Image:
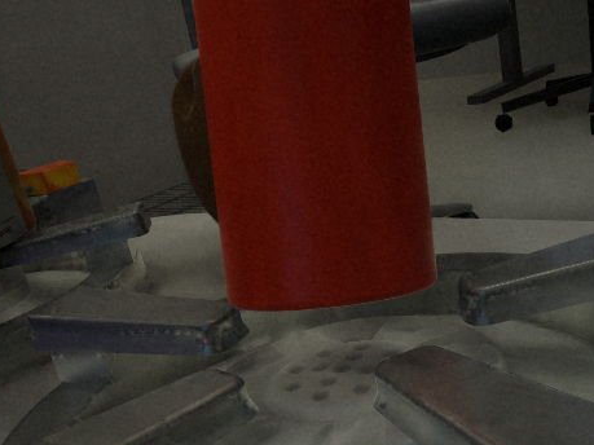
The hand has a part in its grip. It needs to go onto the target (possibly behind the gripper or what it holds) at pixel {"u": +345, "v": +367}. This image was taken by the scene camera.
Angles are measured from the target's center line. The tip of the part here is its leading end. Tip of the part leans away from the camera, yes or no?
No
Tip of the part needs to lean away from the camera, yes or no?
Yes
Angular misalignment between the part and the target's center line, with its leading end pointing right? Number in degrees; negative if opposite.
-5
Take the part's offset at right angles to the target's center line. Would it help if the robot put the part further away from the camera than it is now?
Yes
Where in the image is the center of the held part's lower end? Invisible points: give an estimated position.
[333, 294]
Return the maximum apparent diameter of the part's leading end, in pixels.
210 px
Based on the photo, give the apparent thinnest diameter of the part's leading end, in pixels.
25 px
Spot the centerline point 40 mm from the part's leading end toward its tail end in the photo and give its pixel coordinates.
[305, 53]
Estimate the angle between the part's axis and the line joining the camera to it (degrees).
83 degrees
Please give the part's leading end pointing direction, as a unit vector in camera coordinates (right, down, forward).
[0.11, 0.98, 0.14]
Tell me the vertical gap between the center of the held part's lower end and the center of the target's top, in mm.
15 mm
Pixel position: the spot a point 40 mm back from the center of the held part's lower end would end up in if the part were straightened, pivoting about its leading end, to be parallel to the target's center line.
[283, 54]
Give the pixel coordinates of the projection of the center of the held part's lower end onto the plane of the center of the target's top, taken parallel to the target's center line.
[349, 373]
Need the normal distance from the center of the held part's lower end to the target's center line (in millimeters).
3 mm
